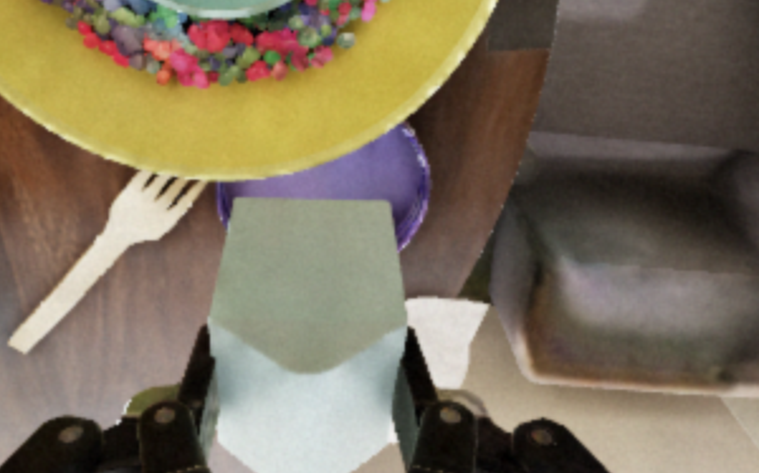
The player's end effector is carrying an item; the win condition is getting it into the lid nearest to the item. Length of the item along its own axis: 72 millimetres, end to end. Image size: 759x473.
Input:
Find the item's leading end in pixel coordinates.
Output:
(310, 258)
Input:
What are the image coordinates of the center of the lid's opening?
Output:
(323, 195)
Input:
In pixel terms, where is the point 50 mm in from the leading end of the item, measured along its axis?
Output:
(307, 373)
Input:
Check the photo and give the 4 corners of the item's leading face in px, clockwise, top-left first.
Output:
(234, 194), (390, 199), (376, 313), (239, 310)
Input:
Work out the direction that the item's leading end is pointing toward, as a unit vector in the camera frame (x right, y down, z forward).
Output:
[-0.02, -0.54, 0.84]
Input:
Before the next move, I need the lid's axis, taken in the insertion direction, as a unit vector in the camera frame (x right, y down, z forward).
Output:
[-0.04, -0.49, 0.87]
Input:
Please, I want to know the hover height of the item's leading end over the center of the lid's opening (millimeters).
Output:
57.9 mm
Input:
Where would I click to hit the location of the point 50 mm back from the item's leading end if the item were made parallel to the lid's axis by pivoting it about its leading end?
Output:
(310, 365)
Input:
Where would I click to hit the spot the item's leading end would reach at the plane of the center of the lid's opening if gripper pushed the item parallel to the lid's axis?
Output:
(309, 178)
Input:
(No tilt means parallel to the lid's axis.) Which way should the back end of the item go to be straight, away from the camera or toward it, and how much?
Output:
Toward the camera, 4 degrees.
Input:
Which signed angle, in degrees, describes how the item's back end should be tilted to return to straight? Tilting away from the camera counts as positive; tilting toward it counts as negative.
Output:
-4°
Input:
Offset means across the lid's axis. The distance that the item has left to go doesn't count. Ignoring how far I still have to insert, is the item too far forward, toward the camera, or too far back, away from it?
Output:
It's too far forward.
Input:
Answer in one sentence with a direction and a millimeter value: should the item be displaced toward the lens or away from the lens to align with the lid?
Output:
It should be displaced 8.9 mm away from the lens.
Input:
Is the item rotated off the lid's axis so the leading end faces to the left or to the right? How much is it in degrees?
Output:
right, 1°
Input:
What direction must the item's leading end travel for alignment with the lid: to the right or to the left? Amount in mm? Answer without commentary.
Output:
right, 5.8 mm
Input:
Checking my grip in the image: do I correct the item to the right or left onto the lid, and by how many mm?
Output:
Right, 5.8 mm
